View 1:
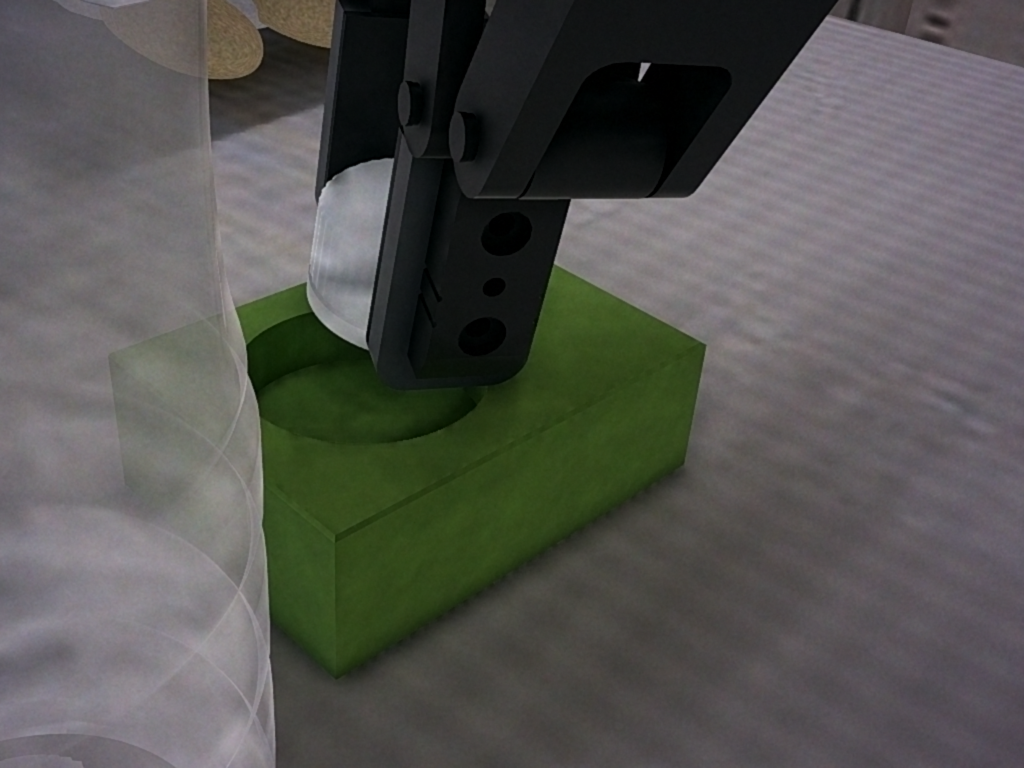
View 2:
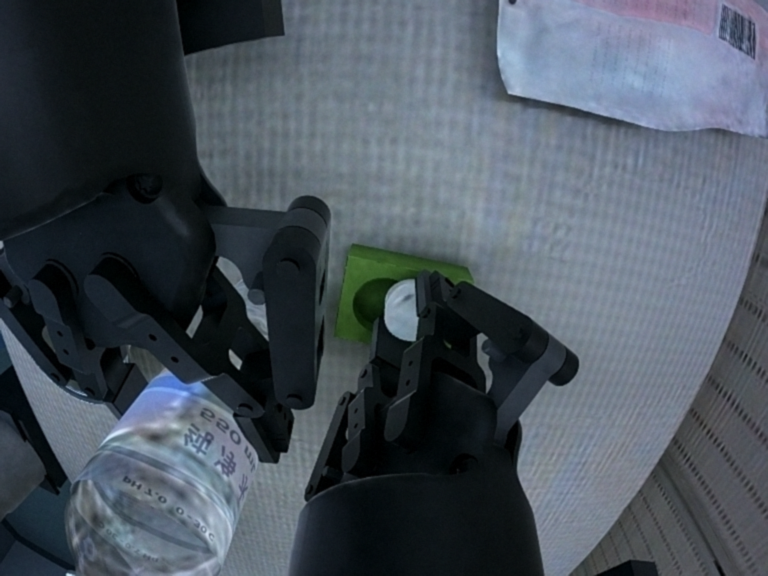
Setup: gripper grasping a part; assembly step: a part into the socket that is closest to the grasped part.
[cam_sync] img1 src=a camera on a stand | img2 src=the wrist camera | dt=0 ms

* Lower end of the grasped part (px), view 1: [408, 297]
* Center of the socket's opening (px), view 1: [363, 369]
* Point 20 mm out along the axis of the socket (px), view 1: [364, 244]
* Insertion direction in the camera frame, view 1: [-0.07, 0.83, 0.55]
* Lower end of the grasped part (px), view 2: [412, 302]
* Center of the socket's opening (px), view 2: [384, 307]
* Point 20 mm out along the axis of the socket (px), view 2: [382, 323]
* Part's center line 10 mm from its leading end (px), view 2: [413, 313]
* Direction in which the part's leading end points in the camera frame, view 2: [0.04, -0.52, 0.85]
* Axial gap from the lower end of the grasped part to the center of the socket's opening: 3.2 mm
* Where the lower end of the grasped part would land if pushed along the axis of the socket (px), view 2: [412, 300]
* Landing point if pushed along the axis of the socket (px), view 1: [408, 315]

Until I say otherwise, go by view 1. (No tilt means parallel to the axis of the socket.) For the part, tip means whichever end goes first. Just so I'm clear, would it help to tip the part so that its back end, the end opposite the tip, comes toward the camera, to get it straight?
No

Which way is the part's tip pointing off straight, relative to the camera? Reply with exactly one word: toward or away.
away

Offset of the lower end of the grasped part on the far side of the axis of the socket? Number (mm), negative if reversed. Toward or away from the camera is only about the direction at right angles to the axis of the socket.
15.3

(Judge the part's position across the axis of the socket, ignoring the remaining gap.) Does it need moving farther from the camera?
No.

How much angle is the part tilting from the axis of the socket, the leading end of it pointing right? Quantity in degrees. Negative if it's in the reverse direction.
-6

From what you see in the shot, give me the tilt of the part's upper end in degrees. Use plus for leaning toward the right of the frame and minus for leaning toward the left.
6°

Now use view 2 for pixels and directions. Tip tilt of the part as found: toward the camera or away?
As found, the tip is tilted 8° toward the camera.

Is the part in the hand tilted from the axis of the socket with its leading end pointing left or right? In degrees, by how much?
1 deg right
